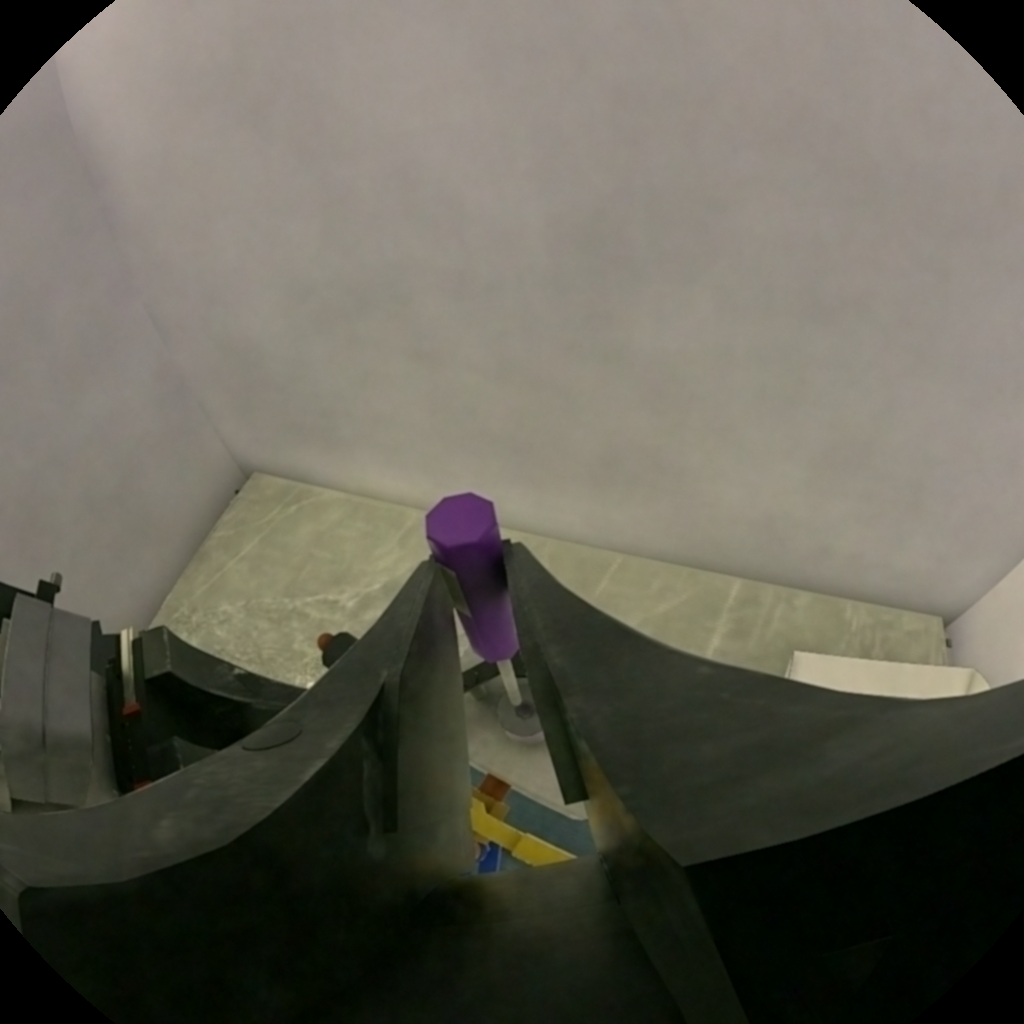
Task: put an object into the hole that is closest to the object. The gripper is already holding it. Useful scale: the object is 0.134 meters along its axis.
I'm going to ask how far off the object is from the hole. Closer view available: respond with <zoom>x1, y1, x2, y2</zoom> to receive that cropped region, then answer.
<zoom>480, 640, 580, 740</zoom>
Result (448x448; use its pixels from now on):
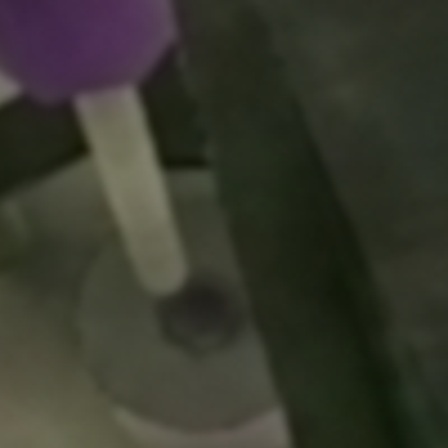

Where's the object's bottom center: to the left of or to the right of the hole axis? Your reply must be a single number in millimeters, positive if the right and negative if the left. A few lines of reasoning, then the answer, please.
Bottom at (165, 282), hole at (200, 312)
Gap along the axis ≈ 8.4 mm
Pushed straight in, it lands at (172, 300)
Its miss has a component of 28.0 px to the left
Scale that way ≈ 9.02 px/mm
Offset = 28.0 / 9.02 = 3.1 mm
Answer: -3.1

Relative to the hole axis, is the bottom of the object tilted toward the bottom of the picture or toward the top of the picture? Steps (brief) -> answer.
Bottom at (165, 282)
50 mm back along its center line: (107, 103)
If it were straight, that would be at (112, 135)
The difference has a component of 32.5 px toward the top of the picture
At about 10.87 px/mm, that's 32.5 / 10.87 = 3.0 mm
Its rear end leans asin(3.0 / 50) = 3° that way, so its bottom points toward the bottom of the picture
Answer: down

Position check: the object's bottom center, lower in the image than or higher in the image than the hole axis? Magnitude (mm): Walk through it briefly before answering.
Bottom at (165, 282), hole at (200, 312)
Gap along the axis ≈ 8.4 mm
Pushed straight in, it lands at (172, 300)
Its miss has a component of 12.4 px toward the top of the picture
Scale that way ≈ 8.49 px/mm
Offset = 12.4 / 8.49 = 1.5 mm
Answer: 1.5 mm higher

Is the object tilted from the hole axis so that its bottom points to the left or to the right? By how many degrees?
1° right
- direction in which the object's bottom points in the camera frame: [0.11, 0.67, 0.73]
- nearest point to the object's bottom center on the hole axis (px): (194, 294)
